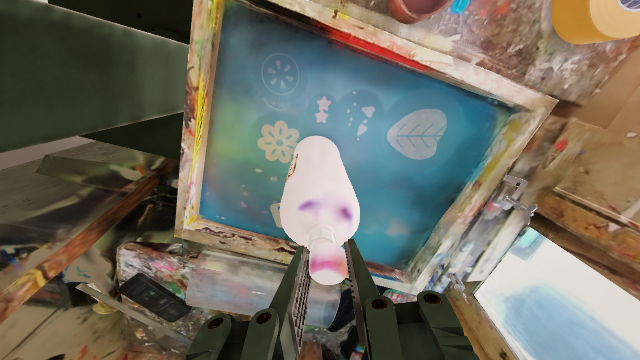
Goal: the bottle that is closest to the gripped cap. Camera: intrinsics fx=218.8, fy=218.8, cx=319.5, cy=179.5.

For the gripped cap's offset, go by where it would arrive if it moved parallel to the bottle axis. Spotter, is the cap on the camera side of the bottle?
Yes
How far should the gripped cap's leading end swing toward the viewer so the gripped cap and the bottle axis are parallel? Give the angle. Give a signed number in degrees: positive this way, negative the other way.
-1.6
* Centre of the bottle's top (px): (321, 247)
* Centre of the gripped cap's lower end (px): (327, 256)
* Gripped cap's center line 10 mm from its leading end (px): (328, 266)
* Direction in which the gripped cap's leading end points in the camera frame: [-0.01, -0.44, 0.90]
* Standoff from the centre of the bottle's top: 14.5 mm
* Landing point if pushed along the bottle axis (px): (326, 242)
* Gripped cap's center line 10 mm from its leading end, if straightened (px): (328, 266)
